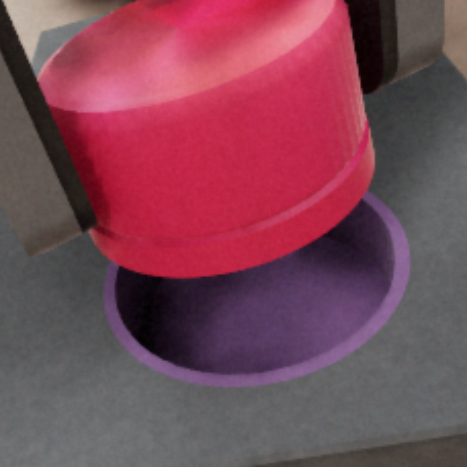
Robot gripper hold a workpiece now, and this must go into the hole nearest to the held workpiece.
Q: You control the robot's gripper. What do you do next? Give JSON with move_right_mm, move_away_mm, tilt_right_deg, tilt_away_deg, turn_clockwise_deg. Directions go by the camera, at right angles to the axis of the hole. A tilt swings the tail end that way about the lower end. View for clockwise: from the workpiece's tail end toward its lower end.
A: {"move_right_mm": 0.3, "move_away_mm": 2.2, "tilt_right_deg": 2, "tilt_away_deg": -3, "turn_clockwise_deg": 0}

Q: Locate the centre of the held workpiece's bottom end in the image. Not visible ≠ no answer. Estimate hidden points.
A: (223, 178)

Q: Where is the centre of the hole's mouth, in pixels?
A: (246, 259)

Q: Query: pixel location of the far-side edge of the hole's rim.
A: (226, 180)

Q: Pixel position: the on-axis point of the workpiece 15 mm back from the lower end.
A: (184, 46)

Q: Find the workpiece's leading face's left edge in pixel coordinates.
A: (87, 217)

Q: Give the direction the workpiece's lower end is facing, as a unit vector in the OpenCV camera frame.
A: [0.31, 0.79, 0.53]

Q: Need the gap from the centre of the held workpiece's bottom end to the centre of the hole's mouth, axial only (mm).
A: 13.7 mm

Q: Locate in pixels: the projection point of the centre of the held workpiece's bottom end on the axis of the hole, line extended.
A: (223, 166)

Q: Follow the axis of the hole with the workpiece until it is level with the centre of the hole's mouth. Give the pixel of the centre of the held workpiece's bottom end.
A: (247, 272)
